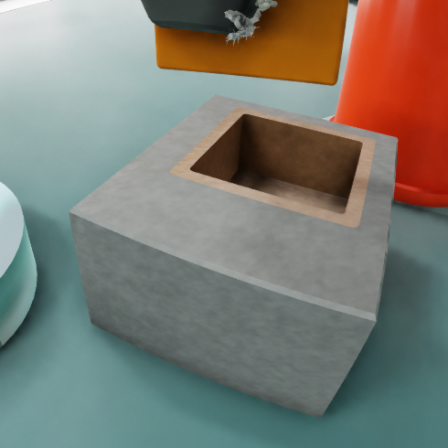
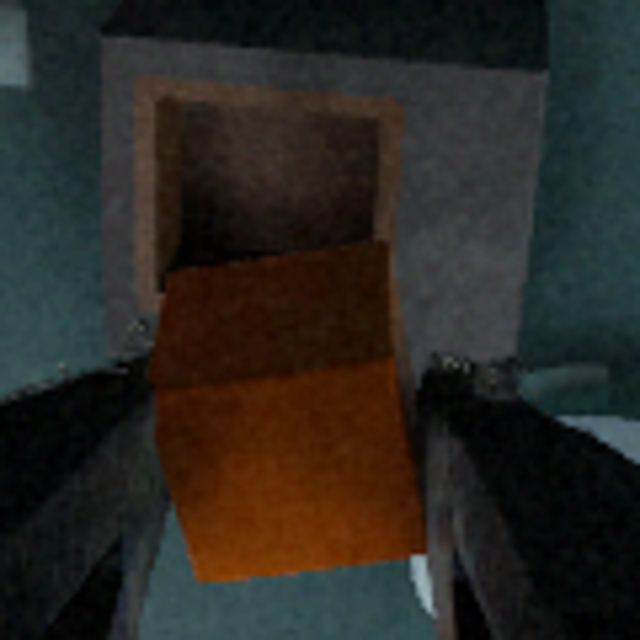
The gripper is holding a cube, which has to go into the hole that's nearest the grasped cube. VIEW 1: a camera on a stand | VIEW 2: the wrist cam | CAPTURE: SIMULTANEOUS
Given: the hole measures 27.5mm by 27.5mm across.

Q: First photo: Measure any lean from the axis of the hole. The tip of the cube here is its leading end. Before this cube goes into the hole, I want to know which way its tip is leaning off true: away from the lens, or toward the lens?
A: Away from the lens

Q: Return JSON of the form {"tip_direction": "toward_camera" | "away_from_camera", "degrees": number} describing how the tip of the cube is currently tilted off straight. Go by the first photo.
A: {"tip_direction": "away_from_camera", "degrees": 6}

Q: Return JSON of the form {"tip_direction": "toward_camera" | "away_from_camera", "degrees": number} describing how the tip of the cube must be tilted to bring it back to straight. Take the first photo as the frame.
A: {"tip_direction": "toward_camera", "degrees": 6}

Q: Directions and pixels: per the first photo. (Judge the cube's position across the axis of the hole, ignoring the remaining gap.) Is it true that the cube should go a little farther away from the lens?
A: Yes

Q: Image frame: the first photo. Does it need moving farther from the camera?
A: Yes.

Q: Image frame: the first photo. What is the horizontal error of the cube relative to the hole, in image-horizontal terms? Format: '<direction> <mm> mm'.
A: left 7.6 mm

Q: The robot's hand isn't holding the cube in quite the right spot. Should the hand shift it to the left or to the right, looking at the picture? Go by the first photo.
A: It should shift it to the right.

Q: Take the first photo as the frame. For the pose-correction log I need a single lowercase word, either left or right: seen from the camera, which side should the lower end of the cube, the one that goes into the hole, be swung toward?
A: left

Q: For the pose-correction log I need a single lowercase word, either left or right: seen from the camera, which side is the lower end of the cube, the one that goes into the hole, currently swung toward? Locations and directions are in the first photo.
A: right

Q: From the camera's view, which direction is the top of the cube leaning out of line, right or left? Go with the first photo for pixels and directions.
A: Left

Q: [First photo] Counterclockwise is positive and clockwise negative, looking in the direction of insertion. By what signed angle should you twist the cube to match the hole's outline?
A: -13°

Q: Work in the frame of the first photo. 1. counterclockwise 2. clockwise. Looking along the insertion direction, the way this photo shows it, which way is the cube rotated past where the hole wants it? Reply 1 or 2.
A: 1
